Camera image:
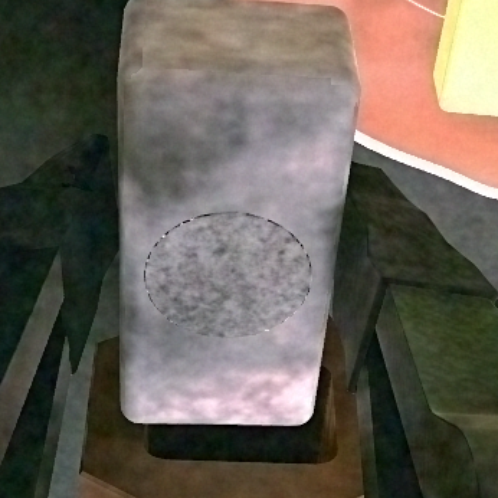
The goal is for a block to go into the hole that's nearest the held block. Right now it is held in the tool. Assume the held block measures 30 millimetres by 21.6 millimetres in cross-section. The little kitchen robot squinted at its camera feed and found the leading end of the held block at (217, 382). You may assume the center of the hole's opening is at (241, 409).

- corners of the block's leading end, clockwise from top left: (128, 336), (302, 340), (310, 431), (122, 429)
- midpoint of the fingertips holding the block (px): (230, 188)
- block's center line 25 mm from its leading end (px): (225, 265)
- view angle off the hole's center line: 42.7°
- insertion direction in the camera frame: [-0.13, 0.73, 0.67]
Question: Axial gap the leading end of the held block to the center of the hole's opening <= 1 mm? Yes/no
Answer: no
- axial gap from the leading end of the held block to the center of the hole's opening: 4.0 mm
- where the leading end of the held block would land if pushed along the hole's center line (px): (215, 399)
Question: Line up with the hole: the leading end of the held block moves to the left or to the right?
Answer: right
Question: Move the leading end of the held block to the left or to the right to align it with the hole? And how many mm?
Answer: right, 4.4 mm
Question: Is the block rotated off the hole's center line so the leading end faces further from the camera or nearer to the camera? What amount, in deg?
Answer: nearer, 0.1°
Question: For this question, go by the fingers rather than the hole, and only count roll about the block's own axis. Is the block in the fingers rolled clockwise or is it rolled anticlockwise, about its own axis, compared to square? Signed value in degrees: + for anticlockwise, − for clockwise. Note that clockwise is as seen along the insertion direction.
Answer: 1.1
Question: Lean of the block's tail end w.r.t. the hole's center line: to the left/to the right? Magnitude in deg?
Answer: left, 0.5°
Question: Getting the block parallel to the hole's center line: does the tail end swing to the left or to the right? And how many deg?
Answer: right, 0.5°
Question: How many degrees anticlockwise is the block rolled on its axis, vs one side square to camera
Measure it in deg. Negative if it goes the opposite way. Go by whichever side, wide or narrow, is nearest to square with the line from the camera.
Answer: 3.2
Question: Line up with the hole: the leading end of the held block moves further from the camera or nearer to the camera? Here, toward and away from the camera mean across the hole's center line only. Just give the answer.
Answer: nearer
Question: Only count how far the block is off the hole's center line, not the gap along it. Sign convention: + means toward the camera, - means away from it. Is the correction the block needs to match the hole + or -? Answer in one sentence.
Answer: The correction is +.
